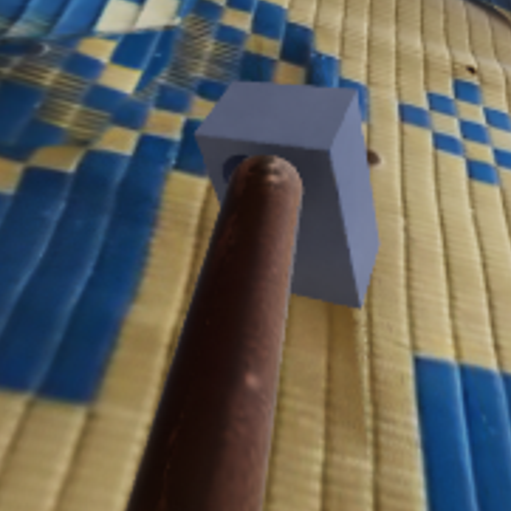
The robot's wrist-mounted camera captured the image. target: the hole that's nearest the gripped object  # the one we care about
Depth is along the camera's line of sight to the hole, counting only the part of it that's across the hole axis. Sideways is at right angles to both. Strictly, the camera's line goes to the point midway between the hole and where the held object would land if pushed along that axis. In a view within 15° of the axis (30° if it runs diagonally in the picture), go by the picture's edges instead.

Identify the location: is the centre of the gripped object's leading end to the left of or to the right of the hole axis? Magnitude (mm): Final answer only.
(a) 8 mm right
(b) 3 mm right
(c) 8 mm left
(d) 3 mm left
b
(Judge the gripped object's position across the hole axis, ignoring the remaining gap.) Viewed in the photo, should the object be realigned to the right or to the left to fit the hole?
Left
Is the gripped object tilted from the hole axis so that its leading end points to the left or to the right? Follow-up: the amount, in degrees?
left, 11°
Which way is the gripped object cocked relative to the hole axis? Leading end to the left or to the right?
left
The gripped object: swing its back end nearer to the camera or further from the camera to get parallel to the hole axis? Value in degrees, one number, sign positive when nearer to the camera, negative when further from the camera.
-13
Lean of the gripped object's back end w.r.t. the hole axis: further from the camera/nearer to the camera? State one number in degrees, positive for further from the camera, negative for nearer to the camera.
-13
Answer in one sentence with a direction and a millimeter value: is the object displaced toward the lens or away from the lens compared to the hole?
It is displaced 21 mm toward the lens.
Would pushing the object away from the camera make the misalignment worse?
No
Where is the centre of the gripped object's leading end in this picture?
(267, 181)
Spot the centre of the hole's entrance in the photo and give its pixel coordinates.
(255, 182)
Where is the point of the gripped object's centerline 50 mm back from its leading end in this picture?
(233, 333)
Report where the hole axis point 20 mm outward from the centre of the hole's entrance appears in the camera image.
(228, 228)
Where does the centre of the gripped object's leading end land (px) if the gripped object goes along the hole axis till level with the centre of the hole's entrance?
(283, 151)
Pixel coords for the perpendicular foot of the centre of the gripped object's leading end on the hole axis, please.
(238, 211)
